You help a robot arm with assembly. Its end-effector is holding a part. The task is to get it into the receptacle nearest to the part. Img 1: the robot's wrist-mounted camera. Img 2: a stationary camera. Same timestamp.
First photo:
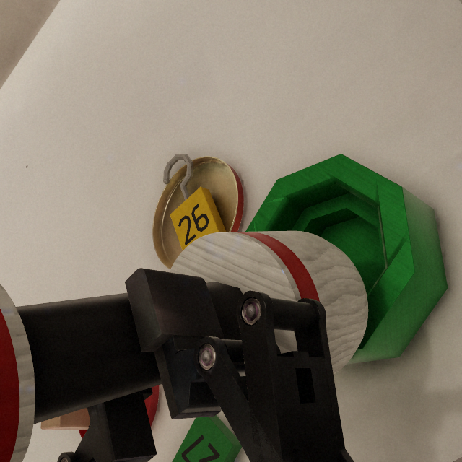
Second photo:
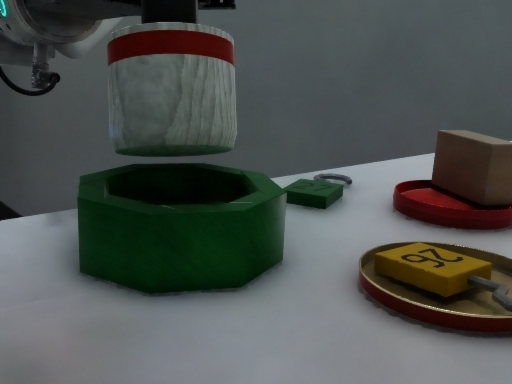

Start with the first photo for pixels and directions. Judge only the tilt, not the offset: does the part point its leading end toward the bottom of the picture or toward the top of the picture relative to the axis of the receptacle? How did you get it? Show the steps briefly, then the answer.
Leading end at (305, 303)
50 mm back along its center line: (214, 323)
If it were straight, that would be at (208, 274)
The difference has a component of 42.7 px toward the bottom of the picture
At about 3.45 px/mm, that's 42.7 / 3.45 = 12.4 mm
Its back end leans asin(12.4 / 50) = 14° that way, so its leading end points toward the top of the picture
Final answer: up

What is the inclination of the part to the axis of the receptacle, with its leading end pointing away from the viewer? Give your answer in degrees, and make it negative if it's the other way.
9

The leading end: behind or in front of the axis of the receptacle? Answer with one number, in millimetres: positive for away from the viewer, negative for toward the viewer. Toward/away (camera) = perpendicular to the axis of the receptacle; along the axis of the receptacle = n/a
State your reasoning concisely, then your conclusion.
The first photo: leading end at (305, 303), receptacle at (314, 254)
The second photo: leading end at (174, 151), receptacle at (181, 183)
Let g be the gap along the axis, d the offset away from the first photo's camera, and s the offset downward in the first photo
s ≈ 18.5 mm
In the first photo it looks -3.8 mm out along the axis: 0.6 g + 0.8 d - 0.06 s = -3.8
In the second photo it looks 13.5 mm out along the axis: 0.97 g - 0.08 d + 0.23 s = 13.5
Solving: g = 8.7 mm, d = -9.9 mm
Final answer: -9.9
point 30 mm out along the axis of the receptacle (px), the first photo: (265, 233)
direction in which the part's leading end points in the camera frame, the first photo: [0.63, -0.01, 0.78]
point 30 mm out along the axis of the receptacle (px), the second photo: (182, 106)
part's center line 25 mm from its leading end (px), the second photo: (172, 91)
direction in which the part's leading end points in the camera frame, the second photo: [0.04, 1.00, -0.02]
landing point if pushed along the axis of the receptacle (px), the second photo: (174, 171)
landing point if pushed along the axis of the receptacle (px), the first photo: (318, 307)

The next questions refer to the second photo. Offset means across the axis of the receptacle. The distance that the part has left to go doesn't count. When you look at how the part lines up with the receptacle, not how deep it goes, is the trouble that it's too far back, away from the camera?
Yes

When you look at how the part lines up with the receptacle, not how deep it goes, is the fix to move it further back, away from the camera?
No
